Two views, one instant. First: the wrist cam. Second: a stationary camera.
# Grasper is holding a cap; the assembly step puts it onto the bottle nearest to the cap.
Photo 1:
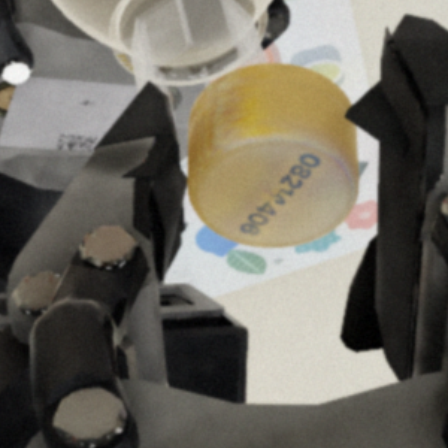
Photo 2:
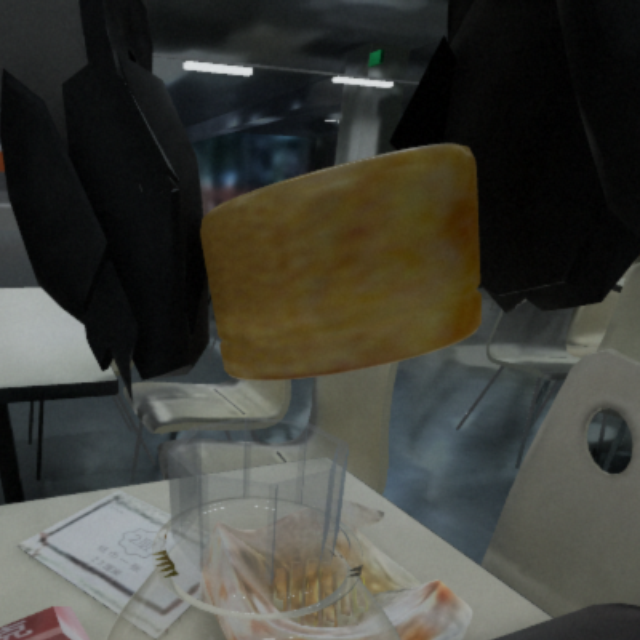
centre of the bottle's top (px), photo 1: [204, 87]
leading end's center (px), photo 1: [272, 123]
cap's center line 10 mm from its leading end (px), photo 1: [273, 165]
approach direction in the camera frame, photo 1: [-0.23, -0.73, 0.65]
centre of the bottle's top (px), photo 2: [258, 446]
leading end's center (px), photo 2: [344, 347]
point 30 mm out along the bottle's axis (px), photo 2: [270, 175]
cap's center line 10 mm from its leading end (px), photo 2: [334, 256]
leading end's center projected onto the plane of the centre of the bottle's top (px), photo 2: [333, 445]
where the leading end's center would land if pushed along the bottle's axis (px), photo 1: [256, 73]

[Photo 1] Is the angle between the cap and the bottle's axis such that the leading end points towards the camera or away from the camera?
away

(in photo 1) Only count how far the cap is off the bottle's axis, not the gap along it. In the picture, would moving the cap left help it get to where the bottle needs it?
Yes

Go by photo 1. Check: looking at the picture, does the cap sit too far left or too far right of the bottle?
Too far right
